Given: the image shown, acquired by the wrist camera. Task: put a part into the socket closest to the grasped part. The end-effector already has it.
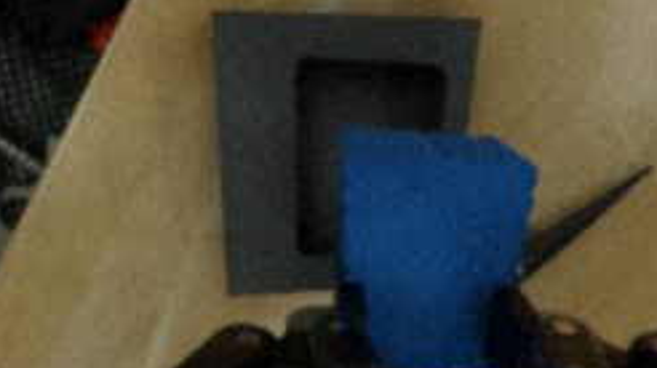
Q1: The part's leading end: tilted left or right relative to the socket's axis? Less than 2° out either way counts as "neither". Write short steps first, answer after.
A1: Leading end at (411, 232)
20 mm back along its center line: (422, 259)
If it were straight, that would be at (435, 258)
The difference has a component of 12.4 px left
At about 3.53 px/mm, that's 12.4 / 3.53 = 3.5 mm
Its back end leans asin(3.5 / 20) = 10° that way, so its leading end points right
Final answer: right
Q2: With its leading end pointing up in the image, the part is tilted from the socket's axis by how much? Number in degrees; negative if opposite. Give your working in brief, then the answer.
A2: Leading end at (411, 232)
20 mm back along its center line: (422, 259)
If it were straight, that would be at (435, 258)
The difference has a component of 0.3 px down in the image
At about 3.4 px/mm, that's 0.3 / 3.4 = 0.1 mm
Its back end leans asin(0.1 / 20) = 0° that way
Final answer: 0
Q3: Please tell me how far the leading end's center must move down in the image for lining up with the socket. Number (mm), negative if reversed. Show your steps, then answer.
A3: Leading end at (411, 232), socket at (368, 163)
Gap along the axis ≈ 29.3 mm
Pushed straight in, it lands at (385, 203)
Its miss has a component of 41.5 px down in the image
Scale that way ≈ 2.81 px/mm
Offset = 41.5 / 2.81 = 14.8 mm
Final answer: -14.8
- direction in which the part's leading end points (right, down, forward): [-0.01, -0.41, 0.91]
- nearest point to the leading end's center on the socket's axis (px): (393, 186)
